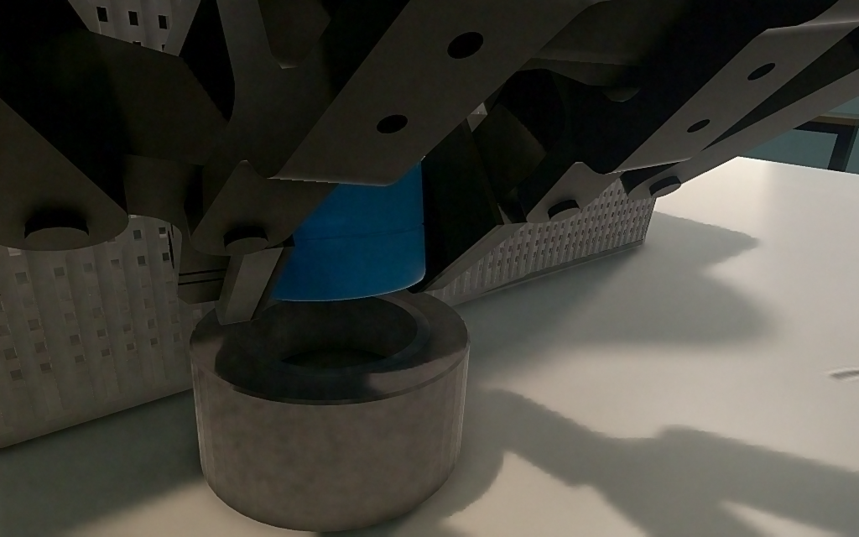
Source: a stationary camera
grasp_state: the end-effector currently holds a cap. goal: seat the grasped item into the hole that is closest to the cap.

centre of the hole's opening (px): (335, 325)
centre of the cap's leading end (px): (344, 284)
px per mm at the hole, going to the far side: 2.1
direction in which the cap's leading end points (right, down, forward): [0.06, 0.98, 0.17]
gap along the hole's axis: 10 mm
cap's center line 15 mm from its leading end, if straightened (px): (345, 210)
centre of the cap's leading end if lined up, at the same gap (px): (335, 278)
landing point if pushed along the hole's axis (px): (344, 331)
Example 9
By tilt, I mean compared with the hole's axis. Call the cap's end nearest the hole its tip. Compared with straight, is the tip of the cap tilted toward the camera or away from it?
The tip is tilted 11° toward the camera.
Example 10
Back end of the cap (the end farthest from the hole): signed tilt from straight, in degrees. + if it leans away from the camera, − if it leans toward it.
11°
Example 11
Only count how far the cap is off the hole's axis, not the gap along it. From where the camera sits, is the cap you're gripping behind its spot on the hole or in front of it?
In front
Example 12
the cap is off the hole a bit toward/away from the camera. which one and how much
toward, 3 mm
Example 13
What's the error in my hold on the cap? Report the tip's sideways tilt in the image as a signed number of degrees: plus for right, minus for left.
5°
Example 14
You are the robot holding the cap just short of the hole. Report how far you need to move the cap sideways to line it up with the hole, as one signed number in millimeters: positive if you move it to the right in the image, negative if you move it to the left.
-2 mm
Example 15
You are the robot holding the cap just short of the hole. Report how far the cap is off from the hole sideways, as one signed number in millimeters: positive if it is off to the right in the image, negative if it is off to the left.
+2 mm
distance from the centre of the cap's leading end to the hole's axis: 4 mm
